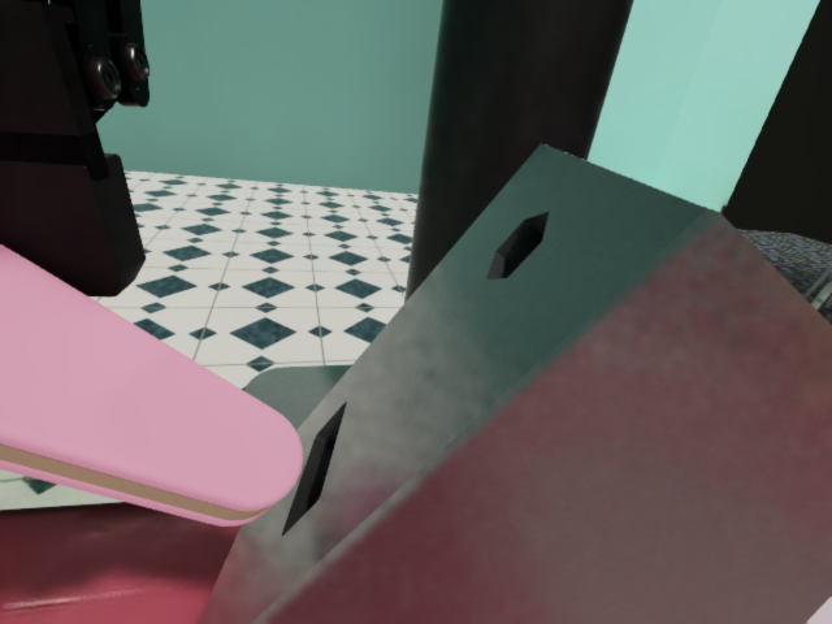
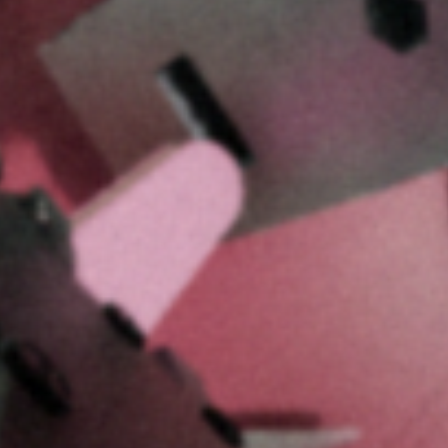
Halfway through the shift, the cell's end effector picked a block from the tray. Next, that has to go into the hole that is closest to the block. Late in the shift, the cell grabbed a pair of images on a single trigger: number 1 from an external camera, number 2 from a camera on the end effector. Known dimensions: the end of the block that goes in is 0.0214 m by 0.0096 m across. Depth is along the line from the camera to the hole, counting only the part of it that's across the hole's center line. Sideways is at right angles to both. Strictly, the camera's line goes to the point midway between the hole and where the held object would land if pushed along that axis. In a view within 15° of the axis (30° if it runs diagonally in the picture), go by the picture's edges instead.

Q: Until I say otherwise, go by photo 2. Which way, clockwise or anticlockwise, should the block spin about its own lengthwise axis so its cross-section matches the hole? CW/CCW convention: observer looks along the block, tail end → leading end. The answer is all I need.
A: anticlockwise
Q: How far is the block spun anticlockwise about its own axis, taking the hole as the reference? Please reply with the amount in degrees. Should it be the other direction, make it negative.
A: -9.4
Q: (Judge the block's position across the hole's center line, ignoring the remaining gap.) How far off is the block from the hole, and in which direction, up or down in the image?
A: 8 mm down
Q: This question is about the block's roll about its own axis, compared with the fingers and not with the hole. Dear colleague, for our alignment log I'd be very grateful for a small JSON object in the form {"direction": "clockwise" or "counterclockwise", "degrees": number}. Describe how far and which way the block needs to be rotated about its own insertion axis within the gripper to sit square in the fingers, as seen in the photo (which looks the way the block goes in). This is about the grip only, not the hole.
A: {"direction": "counterclockwise", "degrees": 9.5}
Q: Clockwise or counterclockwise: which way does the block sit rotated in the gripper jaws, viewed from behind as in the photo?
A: Clockwise
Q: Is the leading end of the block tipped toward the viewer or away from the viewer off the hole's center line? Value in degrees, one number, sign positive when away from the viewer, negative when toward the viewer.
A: 1.0
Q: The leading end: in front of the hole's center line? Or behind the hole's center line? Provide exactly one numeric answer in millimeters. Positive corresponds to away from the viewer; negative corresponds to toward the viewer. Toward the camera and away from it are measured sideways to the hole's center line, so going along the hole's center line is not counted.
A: 0
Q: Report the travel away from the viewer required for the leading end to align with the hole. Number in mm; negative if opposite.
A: 0
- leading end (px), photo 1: [288, 482]
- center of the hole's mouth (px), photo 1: [317, 461]
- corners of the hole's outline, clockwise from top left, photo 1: [347, 399], [319, 499], [279, 539], [315, 435]
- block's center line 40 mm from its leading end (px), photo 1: [25, 363]
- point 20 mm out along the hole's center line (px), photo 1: [220, 408]
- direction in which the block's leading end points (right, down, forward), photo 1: [0.77, 0.54, 0.34]
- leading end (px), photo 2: [218, 162]
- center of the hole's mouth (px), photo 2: [204, 117]
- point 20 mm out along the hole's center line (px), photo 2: [131, 170]
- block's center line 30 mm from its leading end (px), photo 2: [117, 262]
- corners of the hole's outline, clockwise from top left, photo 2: [152, 73], [186, 52], [259, 162], [221, 178]
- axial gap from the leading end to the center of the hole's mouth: 4 mm
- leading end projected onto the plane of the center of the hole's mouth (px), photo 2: [232, 151]
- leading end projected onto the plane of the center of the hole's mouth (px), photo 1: [310, 494]
